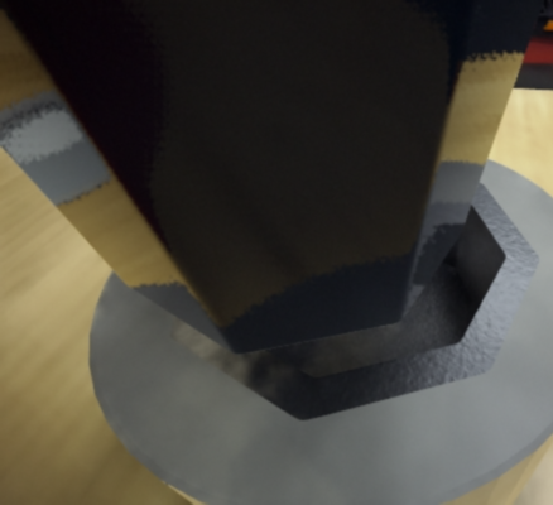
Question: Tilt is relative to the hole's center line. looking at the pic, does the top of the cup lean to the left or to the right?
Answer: right

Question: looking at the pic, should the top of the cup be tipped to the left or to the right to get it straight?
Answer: left

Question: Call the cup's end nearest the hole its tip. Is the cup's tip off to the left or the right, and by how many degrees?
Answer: The left, 4°

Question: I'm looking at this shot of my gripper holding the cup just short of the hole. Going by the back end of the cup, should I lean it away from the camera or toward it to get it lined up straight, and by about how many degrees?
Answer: Away from the camera, 5°

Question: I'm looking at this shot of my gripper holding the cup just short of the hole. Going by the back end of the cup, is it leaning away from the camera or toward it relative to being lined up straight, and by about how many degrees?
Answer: Toward the camera, 5°

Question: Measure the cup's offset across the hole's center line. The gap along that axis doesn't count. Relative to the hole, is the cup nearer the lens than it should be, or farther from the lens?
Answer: Nearer

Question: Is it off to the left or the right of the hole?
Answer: left
